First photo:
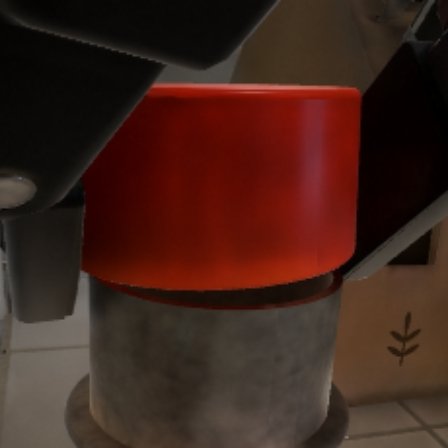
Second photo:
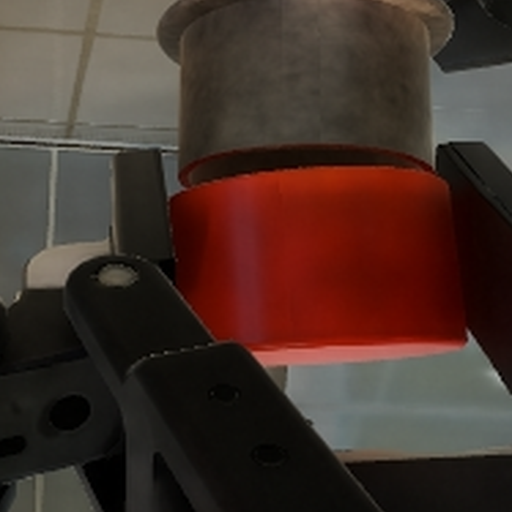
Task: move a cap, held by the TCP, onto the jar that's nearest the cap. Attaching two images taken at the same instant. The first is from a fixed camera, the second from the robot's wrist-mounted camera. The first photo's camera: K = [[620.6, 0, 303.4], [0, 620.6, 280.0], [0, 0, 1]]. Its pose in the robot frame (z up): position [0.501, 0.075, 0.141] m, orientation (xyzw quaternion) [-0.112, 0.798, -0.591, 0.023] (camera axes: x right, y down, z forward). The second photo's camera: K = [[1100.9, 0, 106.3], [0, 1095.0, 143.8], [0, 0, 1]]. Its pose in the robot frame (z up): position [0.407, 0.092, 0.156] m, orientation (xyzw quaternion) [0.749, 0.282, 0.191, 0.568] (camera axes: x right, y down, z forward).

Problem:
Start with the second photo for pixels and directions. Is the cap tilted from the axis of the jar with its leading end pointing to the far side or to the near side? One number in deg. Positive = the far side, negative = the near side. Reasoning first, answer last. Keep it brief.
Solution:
If it were straight, the cap would be seen about 76° from end-on
It's seen about 79° from end-on
Its back end leans 79 - 76 = 3° to the far side, so its leading end points to the near side
Answer: -3
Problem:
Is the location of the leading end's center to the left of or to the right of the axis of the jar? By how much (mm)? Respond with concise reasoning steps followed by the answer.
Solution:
Leading end at (301, 198), jar at (304, 179)
Gap along the axis ≈ 2.4 mm
Pushed straight on, it lands at (301, 183)
Its miss has a component of 3.4 px left
Scale that way ≈ 6.78 px/mm
Offset = 3.4 / 6.78 = 0.5 mm
Answer: 0.5 mm left
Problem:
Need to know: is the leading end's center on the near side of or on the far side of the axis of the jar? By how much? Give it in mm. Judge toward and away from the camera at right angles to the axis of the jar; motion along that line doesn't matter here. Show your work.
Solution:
The second photo: leading end at (301, 198), jar at (304, 179)
The first photo: leading end at (215, 246), jar at (219, 265)
Let g be the gap along the axis, d the offset away from the second photo's camera, and s the offset to the right in the second photo
s ≈ -0.5 mm
In the second photo it looks 2.9 mm out along the axis: 0.97 g + 0.25 d = 2.9
In the first photo it looks -0.8 mm across the axis (right is positive): -0.52 d - 0.85 s = -0.8
Solving: g = 2.4 mm, d = 2.4 mm
Answer: 2.4 mm to the far side
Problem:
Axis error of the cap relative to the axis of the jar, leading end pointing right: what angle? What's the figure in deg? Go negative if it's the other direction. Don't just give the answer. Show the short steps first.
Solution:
Leading end at (301, 198)
20 mm back along its center line: (313, 332)
If it were straight, that would be at (303, 332)
The difference has a component of 10.0 px right
At about 7.0 px/mm, that's 10.0 / 7.0 = 1.4 mm
Its back end leans asin(1.4 / 20) = 4° that way, so its leading end points left
Answer: -4
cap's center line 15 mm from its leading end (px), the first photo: (212, 146)
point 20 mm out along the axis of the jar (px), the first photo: (227, 130)
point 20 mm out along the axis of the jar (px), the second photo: (306, 313)
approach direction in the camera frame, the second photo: [0.03, -0.96, 0.28]
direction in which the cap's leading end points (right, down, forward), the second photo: [-0.04, -0.97, 0.26]
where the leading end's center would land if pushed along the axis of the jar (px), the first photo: (215, 261)
